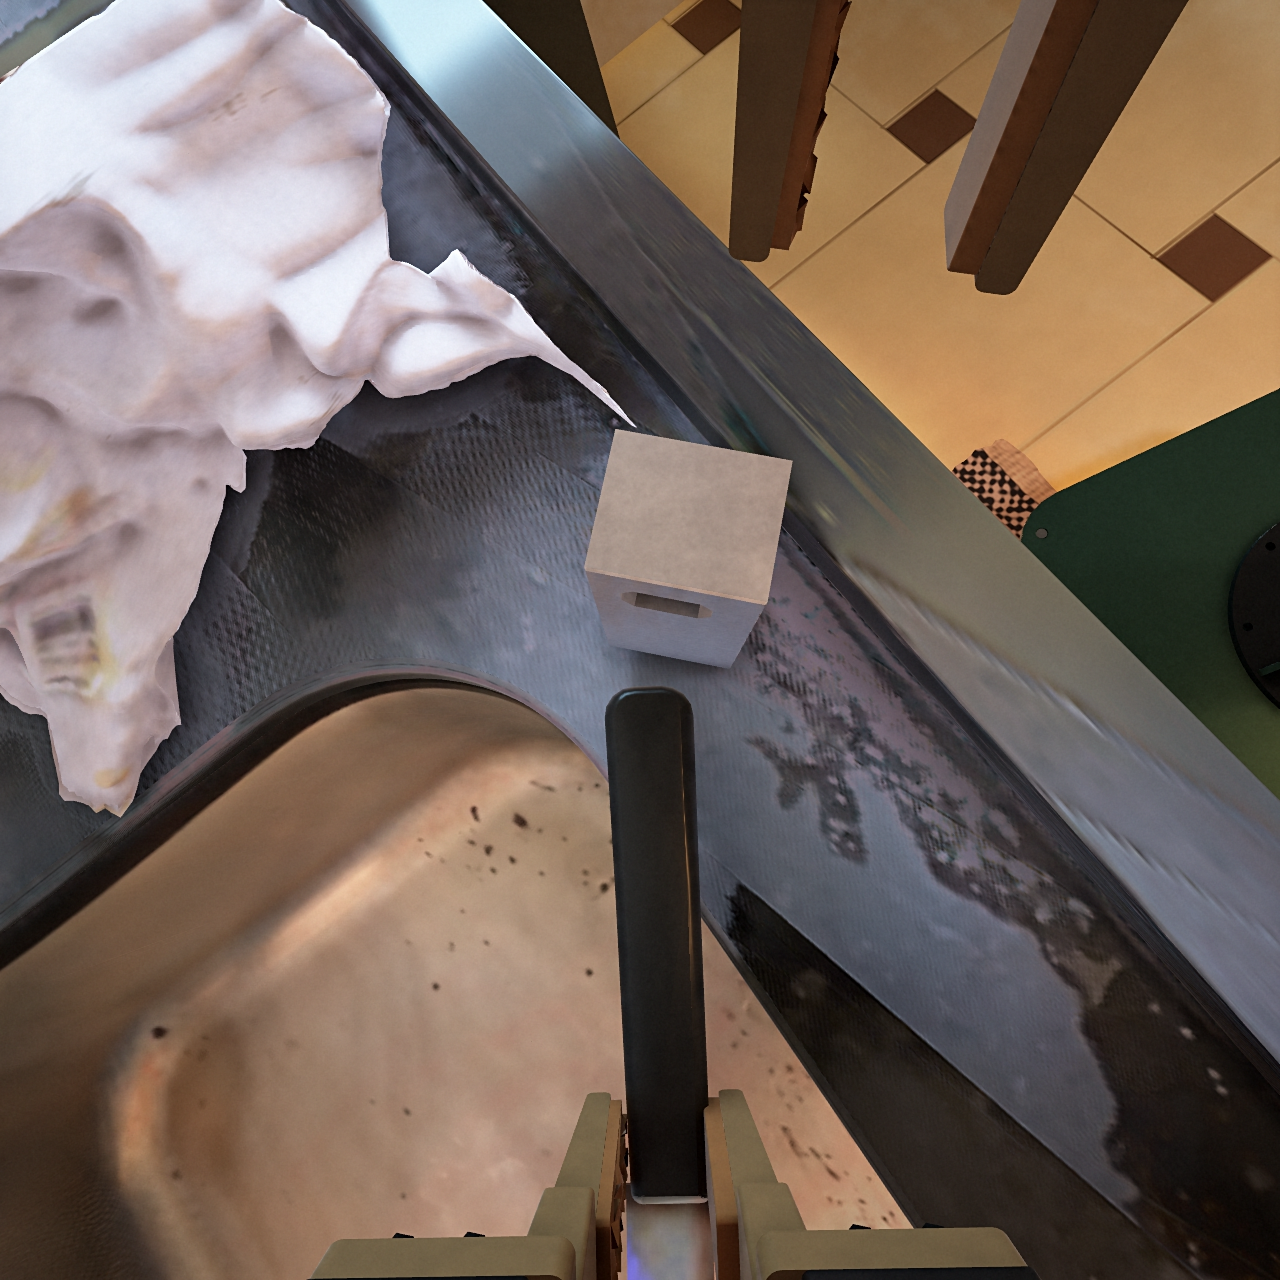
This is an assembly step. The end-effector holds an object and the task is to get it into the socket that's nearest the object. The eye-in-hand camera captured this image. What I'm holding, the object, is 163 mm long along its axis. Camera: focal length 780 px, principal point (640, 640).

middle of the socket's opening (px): (666, 605)
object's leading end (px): (646, 688)
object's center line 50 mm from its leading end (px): (658, 950)
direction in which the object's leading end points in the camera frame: [-0.04, -0.97, 0.26]
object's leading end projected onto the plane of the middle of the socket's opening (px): (663, 605)
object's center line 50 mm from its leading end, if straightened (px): (595, 942)
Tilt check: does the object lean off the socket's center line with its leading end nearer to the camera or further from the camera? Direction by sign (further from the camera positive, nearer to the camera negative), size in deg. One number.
4
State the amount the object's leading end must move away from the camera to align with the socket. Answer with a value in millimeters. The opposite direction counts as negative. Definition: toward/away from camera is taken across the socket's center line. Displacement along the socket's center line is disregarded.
-0.5
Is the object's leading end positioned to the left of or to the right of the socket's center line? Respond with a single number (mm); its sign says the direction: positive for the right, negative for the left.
-0.5
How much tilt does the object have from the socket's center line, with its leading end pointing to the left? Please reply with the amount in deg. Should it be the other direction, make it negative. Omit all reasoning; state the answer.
14
